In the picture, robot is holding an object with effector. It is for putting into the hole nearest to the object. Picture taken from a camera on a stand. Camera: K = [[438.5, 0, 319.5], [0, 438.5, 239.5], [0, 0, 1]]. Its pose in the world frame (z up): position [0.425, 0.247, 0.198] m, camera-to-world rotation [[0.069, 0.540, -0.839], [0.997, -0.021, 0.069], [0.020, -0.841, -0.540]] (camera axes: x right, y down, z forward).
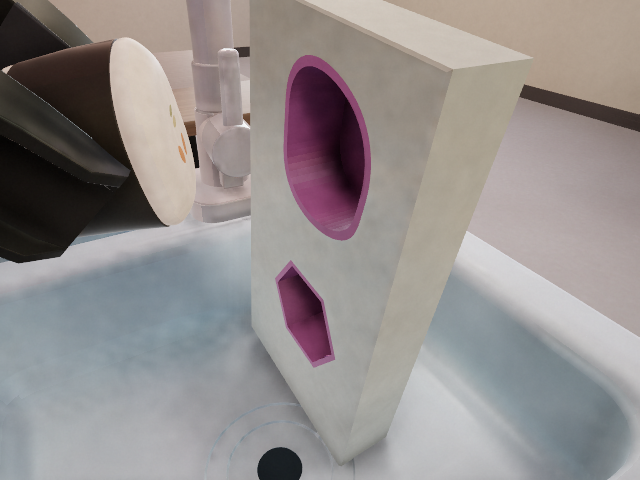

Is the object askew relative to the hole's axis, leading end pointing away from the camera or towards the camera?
Towards
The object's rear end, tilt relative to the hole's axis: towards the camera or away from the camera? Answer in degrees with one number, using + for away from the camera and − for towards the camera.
24
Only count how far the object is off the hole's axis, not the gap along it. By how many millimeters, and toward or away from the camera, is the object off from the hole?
3.6 mm toward the camera.
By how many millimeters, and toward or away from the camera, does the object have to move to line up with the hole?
3.6 mm away from the camera.
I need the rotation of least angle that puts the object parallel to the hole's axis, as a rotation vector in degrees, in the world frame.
[-8, -4, 23]
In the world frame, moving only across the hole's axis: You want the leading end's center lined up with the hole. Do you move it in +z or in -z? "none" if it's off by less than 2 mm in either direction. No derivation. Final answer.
-z
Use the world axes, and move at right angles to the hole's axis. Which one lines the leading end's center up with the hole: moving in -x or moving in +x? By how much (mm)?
0.7 mm +x
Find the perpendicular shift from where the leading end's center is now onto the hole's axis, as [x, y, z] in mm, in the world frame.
[0.7, 0.4, -11.7]
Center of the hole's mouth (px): (319, 152)
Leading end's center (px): (179, 132)
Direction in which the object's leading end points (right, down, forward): [0.98, -0.20, 0.07]
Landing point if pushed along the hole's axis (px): (318, 109)
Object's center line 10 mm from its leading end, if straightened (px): (132, 140)
